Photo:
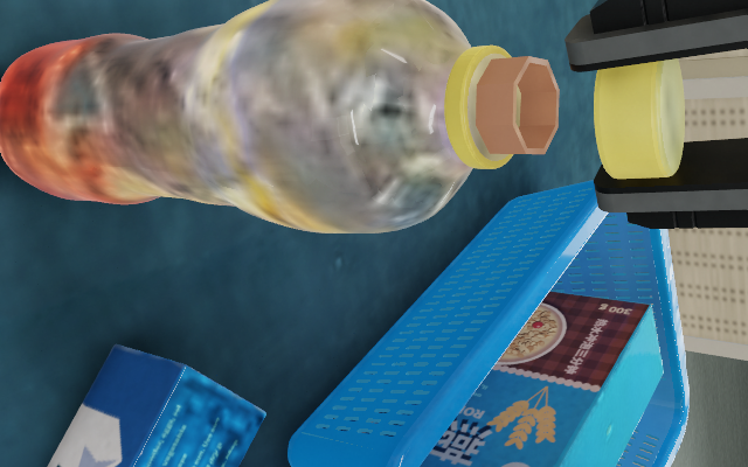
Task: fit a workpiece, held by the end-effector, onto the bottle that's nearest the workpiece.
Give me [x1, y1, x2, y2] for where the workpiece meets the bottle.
[460, 0, 740, 280]
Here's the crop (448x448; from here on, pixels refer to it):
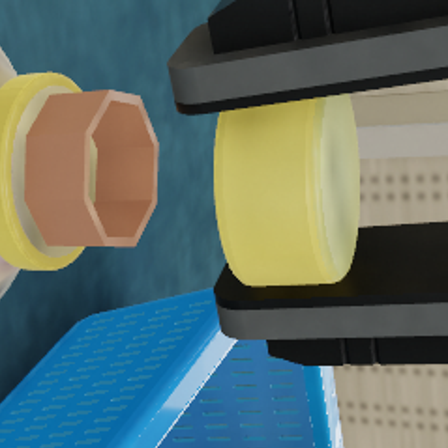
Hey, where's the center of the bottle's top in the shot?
(122, 170)
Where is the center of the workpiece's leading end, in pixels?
(240, 184)
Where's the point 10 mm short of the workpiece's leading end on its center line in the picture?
(313, 178)
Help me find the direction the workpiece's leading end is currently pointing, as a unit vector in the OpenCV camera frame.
[-0.85, 0.00, 0.53]
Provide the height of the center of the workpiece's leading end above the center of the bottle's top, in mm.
15.5
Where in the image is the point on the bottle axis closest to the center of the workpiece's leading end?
(223, 166)
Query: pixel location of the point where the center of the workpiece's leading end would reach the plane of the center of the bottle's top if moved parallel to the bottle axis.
(141, 186)
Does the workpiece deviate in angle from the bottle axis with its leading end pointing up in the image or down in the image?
Down
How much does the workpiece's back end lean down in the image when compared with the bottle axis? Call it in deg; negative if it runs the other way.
-3.1
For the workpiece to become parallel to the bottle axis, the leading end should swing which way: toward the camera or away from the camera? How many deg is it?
7.9° away
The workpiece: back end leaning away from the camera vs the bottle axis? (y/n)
Yes
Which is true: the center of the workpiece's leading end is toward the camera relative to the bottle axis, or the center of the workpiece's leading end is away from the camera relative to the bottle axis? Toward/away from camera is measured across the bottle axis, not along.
Away
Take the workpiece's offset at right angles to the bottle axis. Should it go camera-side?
Yes.
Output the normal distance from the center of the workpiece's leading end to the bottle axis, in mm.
6.6
